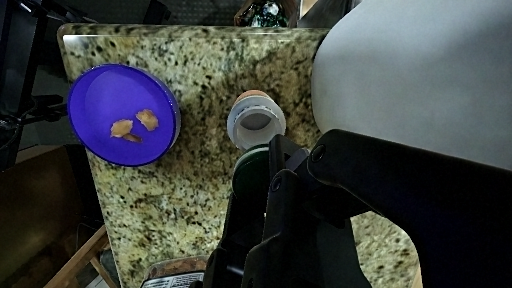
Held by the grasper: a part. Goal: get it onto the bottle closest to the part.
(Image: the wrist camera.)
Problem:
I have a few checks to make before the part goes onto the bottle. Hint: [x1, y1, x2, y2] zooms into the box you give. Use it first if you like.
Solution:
[180, 60, 360, 240]
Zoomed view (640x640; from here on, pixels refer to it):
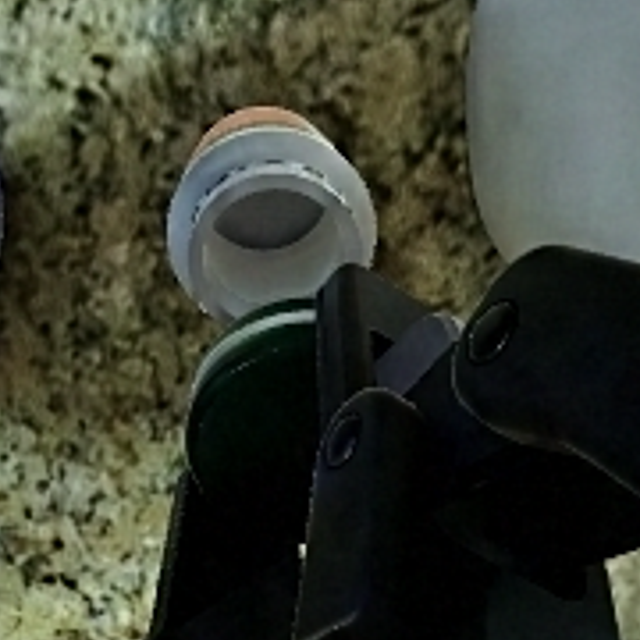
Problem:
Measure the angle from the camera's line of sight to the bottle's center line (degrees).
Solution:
16
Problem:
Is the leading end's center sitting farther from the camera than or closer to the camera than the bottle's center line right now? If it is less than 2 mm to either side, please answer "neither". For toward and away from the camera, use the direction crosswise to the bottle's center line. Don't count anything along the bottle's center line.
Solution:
Farther
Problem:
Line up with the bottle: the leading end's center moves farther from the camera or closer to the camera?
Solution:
Closer
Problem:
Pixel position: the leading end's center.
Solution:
[312, 399]
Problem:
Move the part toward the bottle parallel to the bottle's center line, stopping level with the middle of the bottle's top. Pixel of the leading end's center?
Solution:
[296, 317]
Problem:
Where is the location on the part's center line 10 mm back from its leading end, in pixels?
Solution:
[313, 438]
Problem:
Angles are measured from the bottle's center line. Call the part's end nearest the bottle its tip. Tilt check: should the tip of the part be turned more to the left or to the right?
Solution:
left
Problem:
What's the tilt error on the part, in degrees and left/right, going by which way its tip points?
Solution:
6° right
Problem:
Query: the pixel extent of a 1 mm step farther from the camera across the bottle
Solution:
4.5
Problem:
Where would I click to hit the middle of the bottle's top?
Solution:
[275, 261]
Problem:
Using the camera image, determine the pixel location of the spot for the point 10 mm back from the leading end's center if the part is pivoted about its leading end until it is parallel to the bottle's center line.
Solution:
[318, 428]
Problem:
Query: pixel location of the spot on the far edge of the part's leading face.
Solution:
[330, 488]
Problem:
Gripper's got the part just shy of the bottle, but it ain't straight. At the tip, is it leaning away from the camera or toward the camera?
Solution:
Toward
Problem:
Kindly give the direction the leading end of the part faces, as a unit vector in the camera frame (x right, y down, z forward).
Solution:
[0.04, -0.48, 0.87]
